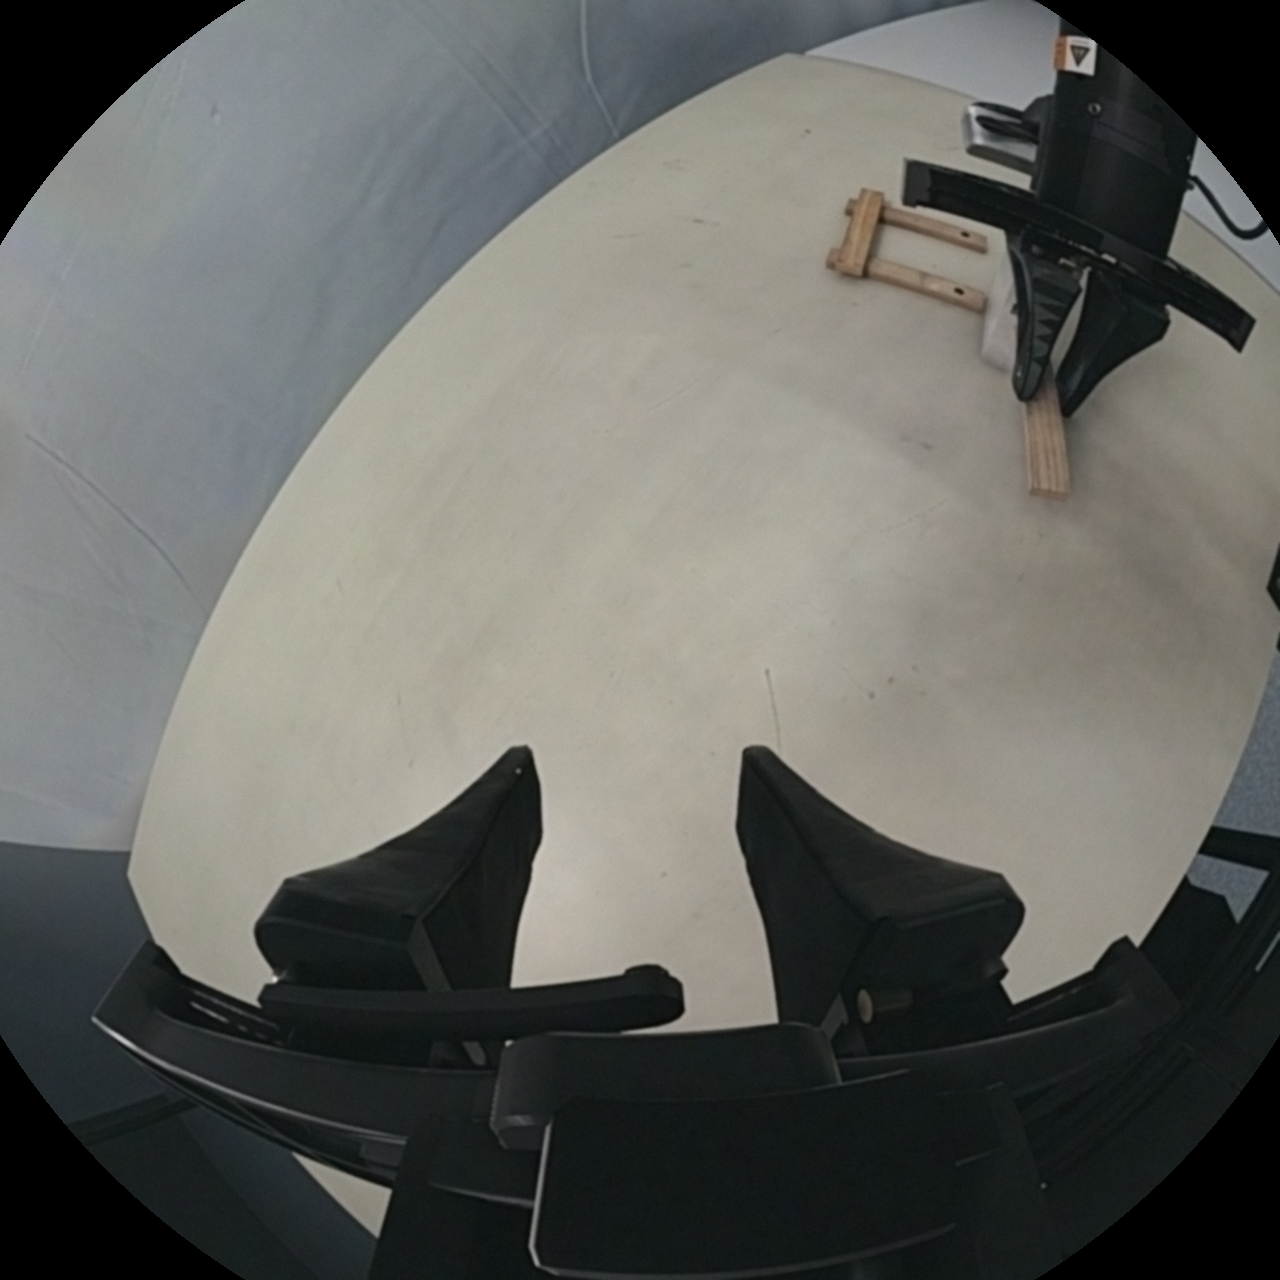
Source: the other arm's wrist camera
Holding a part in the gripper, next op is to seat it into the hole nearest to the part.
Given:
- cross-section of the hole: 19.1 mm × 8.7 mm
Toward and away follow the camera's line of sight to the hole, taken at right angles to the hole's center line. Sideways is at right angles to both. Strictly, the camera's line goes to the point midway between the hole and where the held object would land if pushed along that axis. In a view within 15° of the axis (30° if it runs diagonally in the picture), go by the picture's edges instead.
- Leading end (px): (1028, 331)
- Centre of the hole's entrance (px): (1027, 314)
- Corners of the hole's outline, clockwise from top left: (1014, 302), (1045, 316), (1040, 326), (1009, 313)
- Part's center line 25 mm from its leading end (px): (1033, 360)
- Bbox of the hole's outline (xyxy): [1009, 302, 1045, 326]
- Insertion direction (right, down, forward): [0.39, -0.92, 0.06]
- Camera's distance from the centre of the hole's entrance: 32.6 cm
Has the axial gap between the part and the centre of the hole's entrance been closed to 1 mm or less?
No
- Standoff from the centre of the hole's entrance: 14.3 mm
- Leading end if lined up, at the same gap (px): (1027, 331)
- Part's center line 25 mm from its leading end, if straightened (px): (1027, 363)
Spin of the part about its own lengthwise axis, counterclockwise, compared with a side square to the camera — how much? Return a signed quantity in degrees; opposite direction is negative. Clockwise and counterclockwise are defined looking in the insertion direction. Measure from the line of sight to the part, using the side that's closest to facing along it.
-14
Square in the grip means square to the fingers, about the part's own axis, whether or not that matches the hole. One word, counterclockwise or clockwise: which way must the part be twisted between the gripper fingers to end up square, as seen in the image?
clockwise
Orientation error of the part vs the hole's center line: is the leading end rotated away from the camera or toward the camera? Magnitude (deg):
Away, 5°
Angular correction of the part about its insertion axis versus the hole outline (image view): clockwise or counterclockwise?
clockwise
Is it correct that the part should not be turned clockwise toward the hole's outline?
No
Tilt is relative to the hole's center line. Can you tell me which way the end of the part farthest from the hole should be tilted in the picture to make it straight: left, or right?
Left
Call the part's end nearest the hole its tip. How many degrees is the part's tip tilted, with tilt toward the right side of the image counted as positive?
-8°
